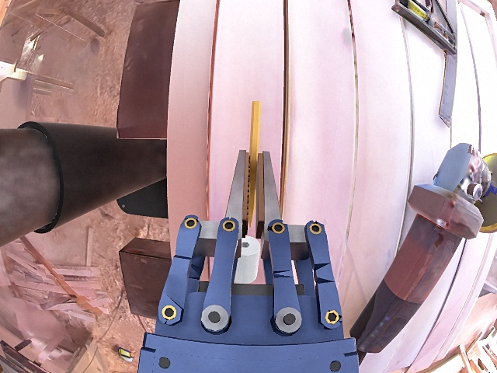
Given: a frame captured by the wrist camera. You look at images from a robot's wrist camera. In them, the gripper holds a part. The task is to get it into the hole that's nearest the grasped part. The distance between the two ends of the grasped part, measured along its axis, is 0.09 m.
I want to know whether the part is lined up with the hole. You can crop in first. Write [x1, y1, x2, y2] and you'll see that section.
[190, 160, 290, 260]
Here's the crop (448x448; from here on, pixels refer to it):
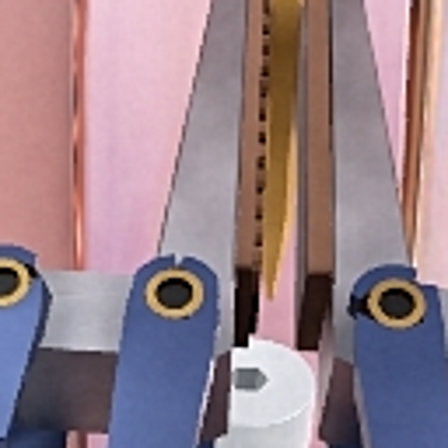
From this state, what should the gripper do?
Swing the part's tail end 16° to the near side, pivoting on its leading end. Move the part 2.8 mm left. Then push it straight in.
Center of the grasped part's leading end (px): [269, 299]
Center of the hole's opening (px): [247, 378]
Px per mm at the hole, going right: 5.8
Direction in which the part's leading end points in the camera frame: [-0.05, 0.99, 0.16]
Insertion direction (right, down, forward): [-0.06, 0.90, 0.43]
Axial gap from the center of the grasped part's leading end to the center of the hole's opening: 17.3 mm
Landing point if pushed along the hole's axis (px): [263, 380]
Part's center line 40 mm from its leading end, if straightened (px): [285, 75]
